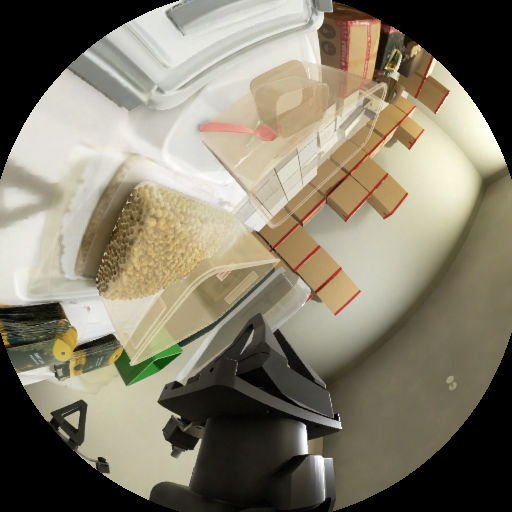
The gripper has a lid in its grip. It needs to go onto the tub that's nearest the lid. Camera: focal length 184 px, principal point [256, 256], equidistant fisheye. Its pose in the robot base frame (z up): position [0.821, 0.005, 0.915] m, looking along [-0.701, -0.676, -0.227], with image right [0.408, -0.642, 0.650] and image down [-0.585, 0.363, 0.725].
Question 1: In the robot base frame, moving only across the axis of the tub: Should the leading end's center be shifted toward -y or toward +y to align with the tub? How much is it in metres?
+y, 0.0289 m
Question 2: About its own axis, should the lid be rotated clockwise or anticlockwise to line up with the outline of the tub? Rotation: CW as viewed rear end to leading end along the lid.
anticlockwise
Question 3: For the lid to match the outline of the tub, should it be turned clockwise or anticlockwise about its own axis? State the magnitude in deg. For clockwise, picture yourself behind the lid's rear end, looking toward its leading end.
anticlockwise, 12.5°
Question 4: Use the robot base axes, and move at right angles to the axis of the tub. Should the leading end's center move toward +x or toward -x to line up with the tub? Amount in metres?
Can't tell exactly from this view: somewhere between 0.0040 m +x and 0.0200 m +x. I'd look again from closer, or from another side.
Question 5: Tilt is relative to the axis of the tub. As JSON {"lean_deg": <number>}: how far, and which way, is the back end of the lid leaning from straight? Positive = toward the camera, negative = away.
{"lean_deg": -9.3}
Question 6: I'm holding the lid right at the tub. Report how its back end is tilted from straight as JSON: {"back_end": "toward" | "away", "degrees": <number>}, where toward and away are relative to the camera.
{"back_end": "away", "degrees": 9.3}
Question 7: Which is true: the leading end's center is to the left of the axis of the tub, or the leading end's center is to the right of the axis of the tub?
right
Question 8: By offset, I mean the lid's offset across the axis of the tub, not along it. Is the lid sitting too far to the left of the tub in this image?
No
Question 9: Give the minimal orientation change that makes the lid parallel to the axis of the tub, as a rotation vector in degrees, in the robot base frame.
[-9, 6, 0]
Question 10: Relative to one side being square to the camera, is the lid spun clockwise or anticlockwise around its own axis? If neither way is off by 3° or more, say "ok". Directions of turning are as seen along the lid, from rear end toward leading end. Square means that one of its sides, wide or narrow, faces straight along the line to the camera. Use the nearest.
anticlockwise
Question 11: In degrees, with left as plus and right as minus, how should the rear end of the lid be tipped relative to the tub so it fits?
+5.2°
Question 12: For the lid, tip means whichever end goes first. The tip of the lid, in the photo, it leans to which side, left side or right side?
left
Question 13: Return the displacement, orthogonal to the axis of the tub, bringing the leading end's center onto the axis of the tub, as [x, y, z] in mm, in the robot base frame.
[6.0, 28.9, 0.0]
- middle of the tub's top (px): [214, 309]
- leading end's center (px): [237, 315]
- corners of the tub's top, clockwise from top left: [206, 270], [282, 259], [217, 320], [127, 368]
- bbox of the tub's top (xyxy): [127, 259, 282, 368]
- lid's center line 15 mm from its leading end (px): [244, 321]
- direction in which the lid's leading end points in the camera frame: [-0.69, -0.72, 0.05]
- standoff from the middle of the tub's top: 0.0287 m
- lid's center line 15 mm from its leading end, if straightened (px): [243, 321]
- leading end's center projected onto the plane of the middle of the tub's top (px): [226, 301]
